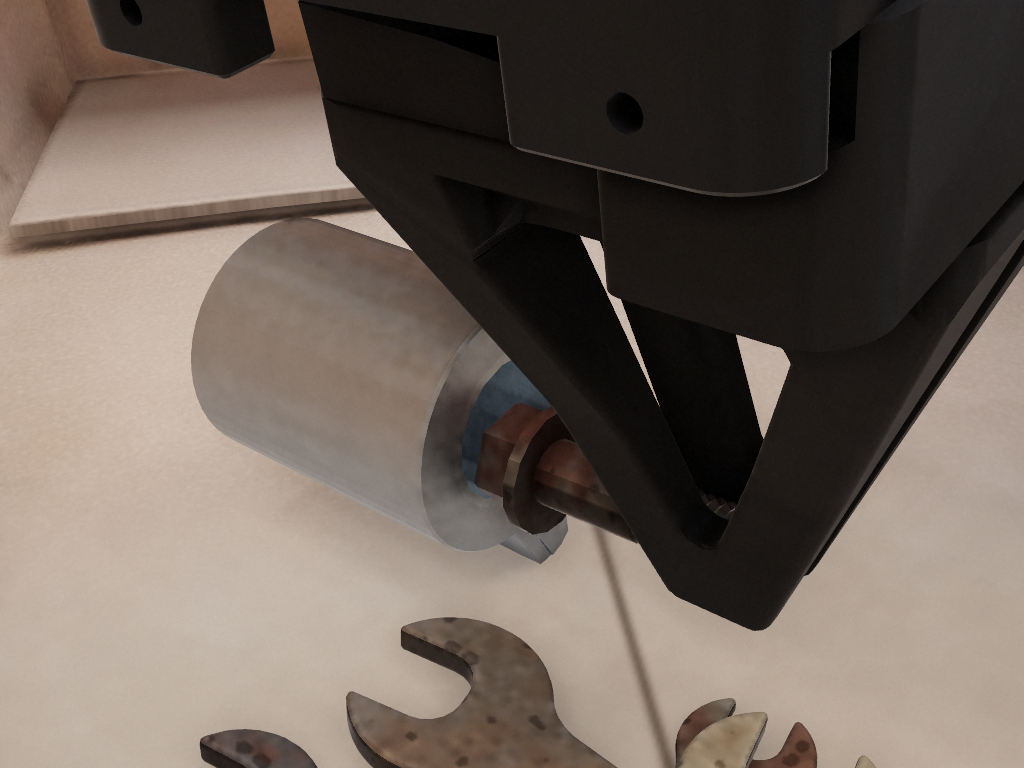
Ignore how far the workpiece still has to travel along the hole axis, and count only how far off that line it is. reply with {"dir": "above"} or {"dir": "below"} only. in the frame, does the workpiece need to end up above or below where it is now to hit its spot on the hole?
{"dir": "above"}
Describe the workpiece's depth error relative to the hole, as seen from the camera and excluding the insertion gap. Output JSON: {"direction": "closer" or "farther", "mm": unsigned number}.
{"direction": "closer", "mm": 1}
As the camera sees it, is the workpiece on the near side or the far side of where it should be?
the near side
